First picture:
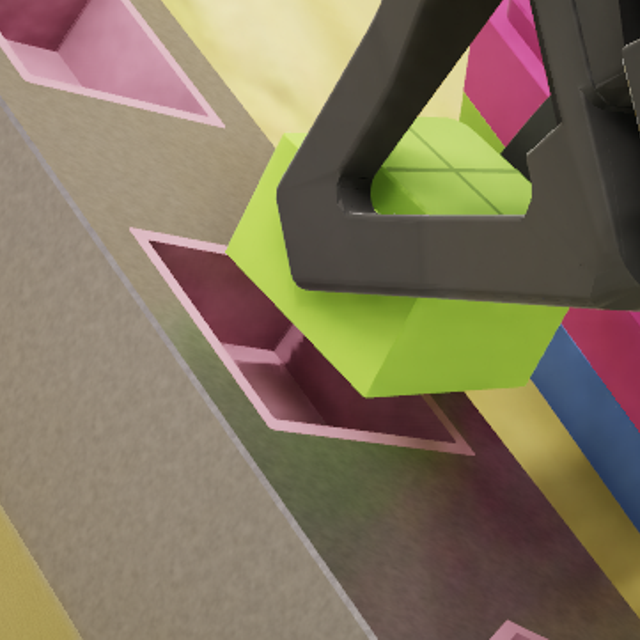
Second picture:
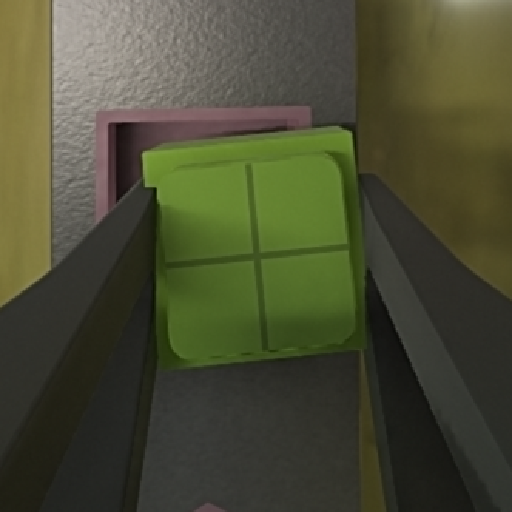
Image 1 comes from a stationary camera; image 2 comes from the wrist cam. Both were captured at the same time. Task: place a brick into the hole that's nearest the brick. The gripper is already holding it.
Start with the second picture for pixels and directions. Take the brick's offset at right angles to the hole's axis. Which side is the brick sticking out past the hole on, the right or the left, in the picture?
right
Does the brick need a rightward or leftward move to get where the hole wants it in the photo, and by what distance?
Leftward, 9.1 mm
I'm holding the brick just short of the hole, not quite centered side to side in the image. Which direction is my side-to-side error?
Rightward.
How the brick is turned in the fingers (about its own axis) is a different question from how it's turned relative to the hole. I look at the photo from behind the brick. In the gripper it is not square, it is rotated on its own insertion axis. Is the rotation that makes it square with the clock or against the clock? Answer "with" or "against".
with
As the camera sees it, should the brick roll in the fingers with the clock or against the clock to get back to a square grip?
with the clock
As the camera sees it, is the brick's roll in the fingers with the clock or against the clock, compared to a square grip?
against the clock
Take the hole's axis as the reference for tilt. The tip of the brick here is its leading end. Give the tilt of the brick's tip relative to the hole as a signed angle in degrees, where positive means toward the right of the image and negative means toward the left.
+7°
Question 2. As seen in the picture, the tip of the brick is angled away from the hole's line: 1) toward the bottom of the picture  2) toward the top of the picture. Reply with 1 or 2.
1
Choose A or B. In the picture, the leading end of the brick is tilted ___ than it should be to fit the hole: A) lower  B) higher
A
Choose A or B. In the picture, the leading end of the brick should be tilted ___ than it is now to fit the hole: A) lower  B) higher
B
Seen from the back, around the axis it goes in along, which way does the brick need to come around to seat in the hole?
Clockwise
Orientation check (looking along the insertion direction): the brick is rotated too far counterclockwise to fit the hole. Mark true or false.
True
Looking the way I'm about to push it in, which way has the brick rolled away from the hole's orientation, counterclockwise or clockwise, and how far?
Counterclockwise, 5°.
